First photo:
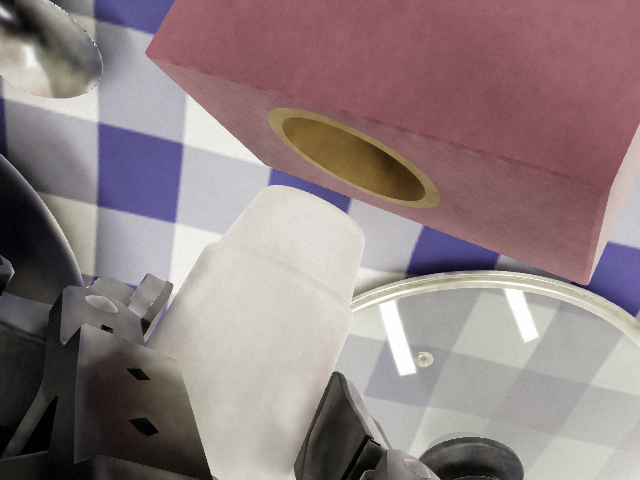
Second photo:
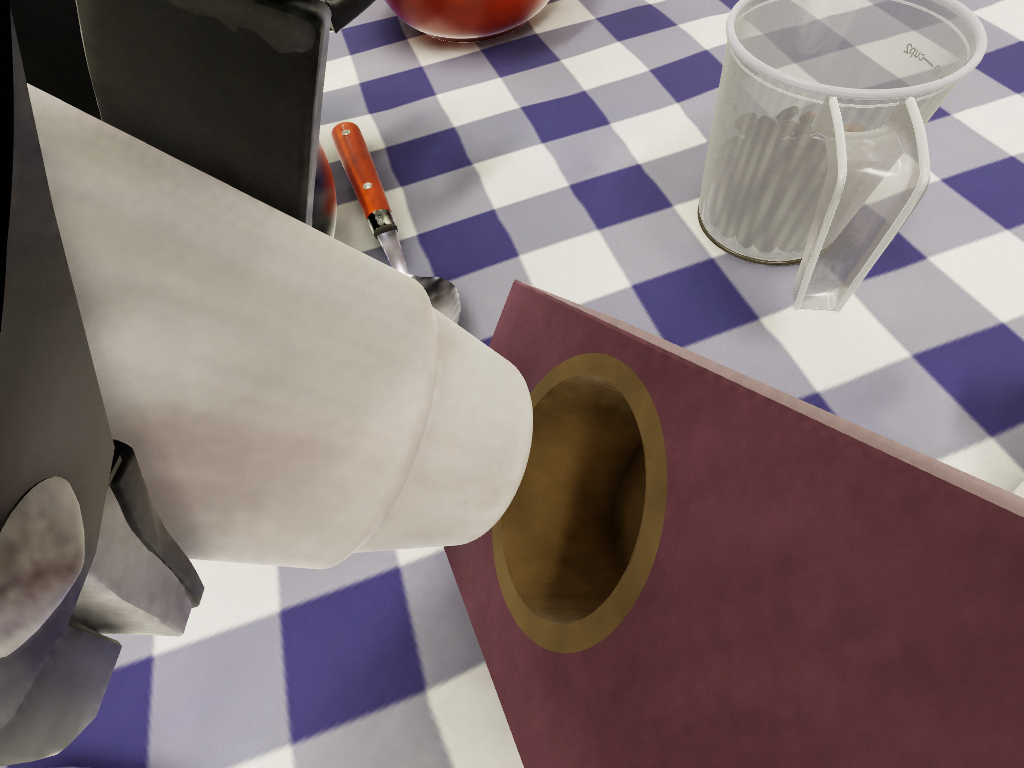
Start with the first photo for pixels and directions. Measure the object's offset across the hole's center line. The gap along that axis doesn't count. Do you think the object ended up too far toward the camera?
Yes
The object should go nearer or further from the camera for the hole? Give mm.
Further, 3.3 mm.
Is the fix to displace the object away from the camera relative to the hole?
Yes
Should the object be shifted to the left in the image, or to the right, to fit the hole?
It should be shifted to the right.
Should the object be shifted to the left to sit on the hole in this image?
No
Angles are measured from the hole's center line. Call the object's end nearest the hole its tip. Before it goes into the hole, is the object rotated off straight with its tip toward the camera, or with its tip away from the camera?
It's rotated with its tip away from the camera.
